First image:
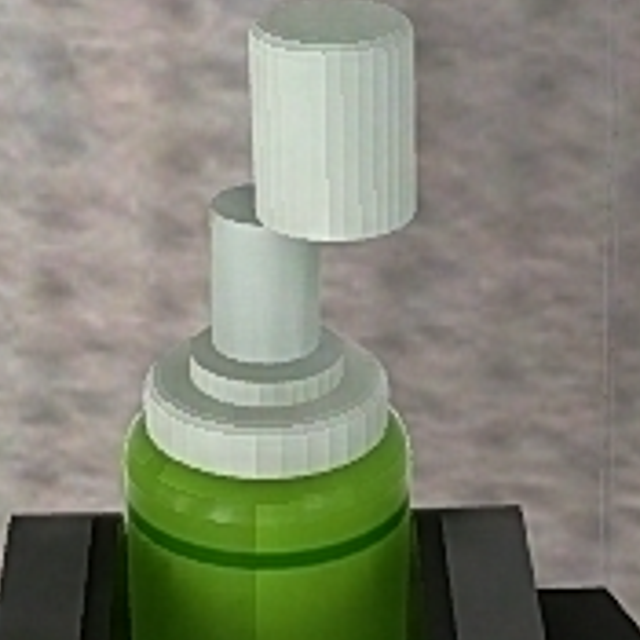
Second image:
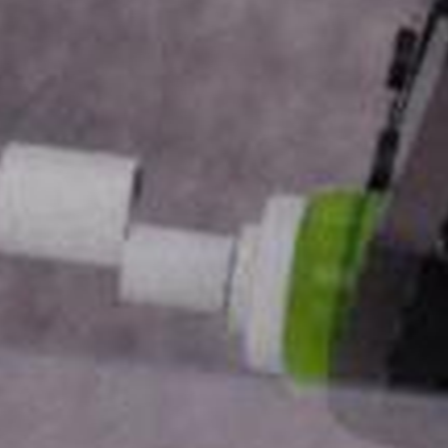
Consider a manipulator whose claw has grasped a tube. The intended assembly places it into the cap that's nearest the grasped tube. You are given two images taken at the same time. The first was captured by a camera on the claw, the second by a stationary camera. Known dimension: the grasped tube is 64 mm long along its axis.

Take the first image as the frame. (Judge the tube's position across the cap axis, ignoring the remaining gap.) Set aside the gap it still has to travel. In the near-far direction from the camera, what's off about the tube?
It's too far from the camera.
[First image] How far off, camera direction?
2 mm too far from the camera.
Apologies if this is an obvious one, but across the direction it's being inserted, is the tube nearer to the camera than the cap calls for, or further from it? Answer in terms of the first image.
further
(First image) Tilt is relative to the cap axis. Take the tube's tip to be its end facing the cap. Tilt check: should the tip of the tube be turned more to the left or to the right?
left
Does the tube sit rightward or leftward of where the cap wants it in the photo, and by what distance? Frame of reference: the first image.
Leftward, 4 mm
